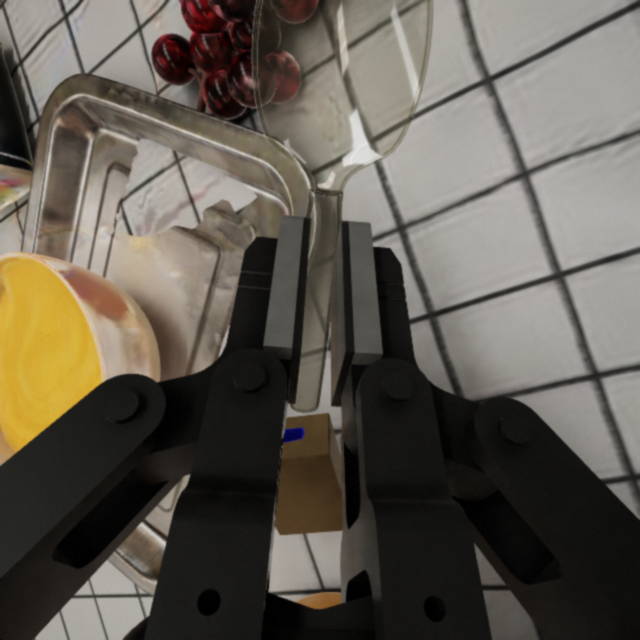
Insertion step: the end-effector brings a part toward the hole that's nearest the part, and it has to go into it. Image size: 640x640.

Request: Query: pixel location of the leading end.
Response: [303, 412]
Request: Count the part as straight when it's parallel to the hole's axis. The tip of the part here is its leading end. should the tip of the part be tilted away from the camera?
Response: no
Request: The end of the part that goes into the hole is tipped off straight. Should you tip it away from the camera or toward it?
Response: toward
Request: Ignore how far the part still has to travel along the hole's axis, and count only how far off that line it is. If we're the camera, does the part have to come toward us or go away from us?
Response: toward us
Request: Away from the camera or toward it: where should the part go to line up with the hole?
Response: Toward it
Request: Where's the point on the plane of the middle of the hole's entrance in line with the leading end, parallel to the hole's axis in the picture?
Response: [304, 413]
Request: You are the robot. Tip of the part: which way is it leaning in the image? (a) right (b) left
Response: b
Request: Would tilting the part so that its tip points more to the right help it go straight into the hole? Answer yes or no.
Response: yes
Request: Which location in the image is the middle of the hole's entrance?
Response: [283, 435]
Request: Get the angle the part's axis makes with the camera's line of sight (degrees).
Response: 34.0 deg
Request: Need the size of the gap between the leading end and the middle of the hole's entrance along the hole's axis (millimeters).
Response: 0.7 mm
